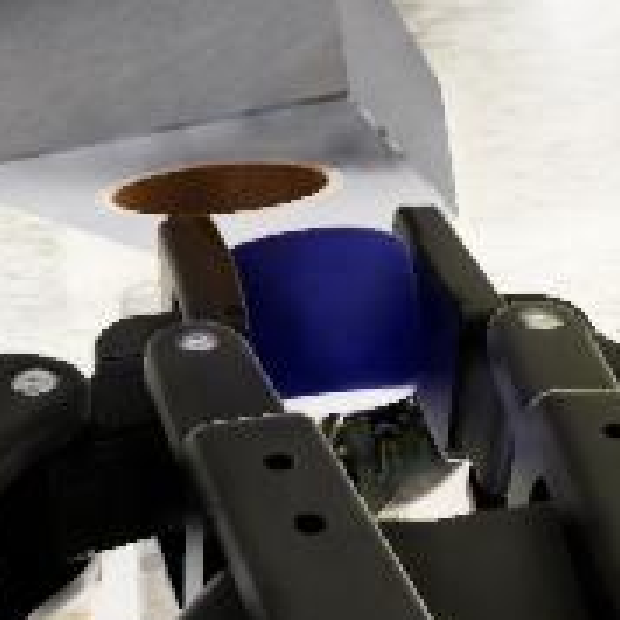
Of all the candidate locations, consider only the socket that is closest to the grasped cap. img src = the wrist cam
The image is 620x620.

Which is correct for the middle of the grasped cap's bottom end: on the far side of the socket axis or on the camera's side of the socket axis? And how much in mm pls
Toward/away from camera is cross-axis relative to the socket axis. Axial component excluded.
Unclear from this view: probably between 4.0 mm to the camera's side and 6.0 mm to the far side. A closer look or another angle would help.
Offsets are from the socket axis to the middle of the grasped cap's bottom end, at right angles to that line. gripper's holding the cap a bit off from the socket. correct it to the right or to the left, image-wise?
to the left
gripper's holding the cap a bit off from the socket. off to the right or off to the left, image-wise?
to the right
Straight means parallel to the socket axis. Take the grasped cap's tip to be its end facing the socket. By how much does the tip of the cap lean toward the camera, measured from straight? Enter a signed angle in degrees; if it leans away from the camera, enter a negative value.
-4°
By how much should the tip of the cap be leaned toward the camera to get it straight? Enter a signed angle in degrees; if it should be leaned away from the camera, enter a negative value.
4°
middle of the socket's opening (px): (220, 192)
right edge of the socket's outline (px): (329, 181)
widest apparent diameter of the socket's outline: 217 px
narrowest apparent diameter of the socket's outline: 49 px
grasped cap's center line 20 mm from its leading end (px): (320, 386)
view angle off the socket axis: 77°
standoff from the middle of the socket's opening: 10.4 mm
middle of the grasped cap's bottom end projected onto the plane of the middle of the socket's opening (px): (299, 182)
